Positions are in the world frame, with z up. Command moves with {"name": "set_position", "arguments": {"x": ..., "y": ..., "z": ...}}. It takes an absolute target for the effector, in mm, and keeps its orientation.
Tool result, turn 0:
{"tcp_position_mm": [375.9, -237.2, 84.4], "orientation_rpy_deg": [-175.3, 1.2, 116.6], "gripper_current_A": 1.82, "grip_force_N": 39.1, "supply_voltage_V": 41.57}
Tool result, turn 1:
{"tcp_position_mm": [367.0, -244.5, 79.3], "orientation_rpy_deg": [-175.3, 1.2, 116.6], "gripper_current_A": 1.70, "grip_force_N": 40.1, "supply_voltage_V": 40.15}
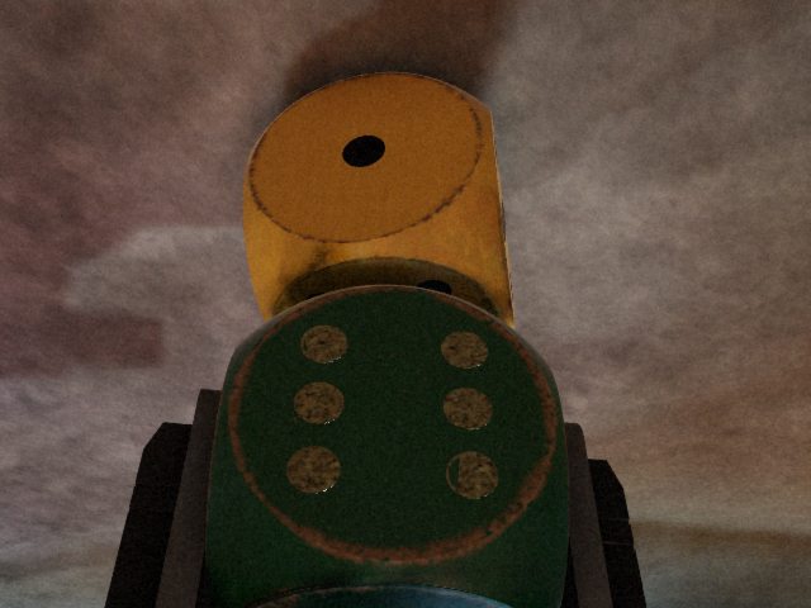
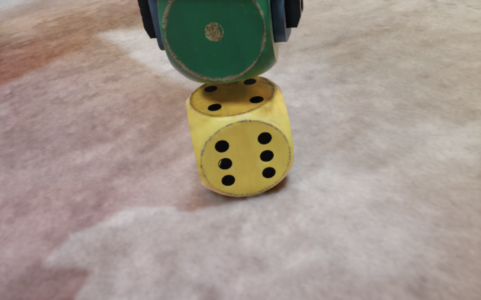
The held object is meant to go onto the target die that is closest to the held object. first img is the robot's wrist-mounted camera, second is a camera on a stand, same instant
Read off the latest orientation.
[-175.3, 1.2, 116.6]

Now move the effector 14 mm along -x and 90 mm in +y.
{"name": "set_position", "arguments": {"x": 353.0, "y": -154.5, "z": 79.3}}

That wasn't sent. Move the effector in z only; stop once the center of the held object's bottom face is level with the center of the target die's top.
{"name": "set_position", "arguments": {"x": 367.0, "y": -244.5, "z": 66.9}}

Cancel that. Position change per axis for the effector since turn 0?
[-8.9, -7.3, -5.1]
